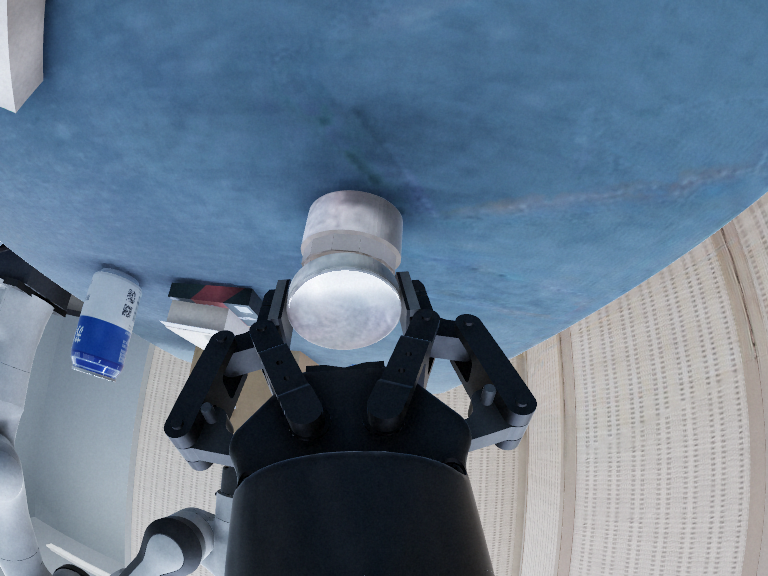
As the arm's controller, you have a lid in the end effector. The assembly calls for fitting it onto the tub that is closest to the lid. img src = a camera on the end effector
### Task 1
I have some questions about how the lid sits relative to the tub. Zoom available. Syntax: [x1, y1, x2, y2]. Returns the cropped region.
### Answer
[230, 220, 420, 410]
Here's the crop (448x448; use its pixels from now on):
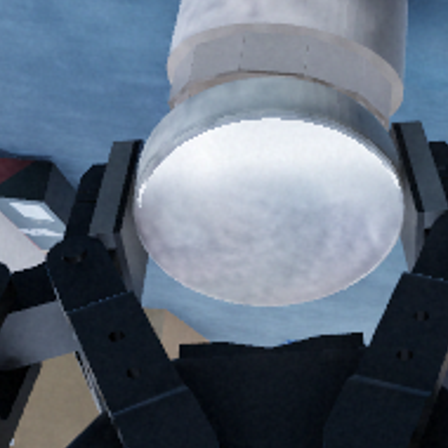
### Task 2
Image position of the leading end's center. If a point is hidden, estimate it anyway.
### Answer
[269, 181]
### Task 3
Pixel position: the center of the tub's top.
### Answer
[279, 124]
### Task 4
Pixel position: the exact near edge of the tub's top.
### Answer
[286, 71]
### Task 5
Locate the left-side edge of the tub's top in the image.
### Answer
[168, 109]
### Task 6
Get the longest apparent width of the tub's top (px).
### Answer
223
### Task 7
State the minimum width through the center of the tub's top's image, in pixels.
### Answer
95
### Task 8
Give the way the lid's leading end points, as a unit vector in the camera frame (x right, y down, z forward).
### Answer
[-0.10, -0.66, 0.75]
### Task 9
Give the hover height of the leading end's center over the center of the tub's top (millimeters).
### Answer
15.2
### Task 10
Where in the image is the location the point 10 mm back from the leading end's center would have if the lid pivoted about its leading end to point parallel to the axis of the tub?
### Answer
[263, 223]
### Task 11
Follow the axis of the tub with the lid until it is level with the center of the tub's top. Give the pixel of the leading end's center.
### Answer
[277, 119]
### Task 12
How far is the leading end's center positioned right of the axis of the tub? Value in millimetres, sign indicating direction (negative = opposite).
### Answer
-0.6
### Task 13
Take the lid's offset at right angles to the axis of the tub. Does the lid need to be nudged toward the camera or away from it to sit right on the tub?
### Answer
Away from it
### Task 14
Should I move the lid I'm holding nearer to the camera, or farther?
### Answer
I should move it farther.
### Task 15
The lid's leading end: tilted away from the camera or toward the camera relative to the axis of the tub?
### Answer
Away
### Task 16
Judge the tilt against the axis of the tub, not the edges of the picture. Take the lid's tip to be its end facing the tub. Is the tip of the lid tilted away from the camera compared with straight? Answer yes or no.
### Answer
yes
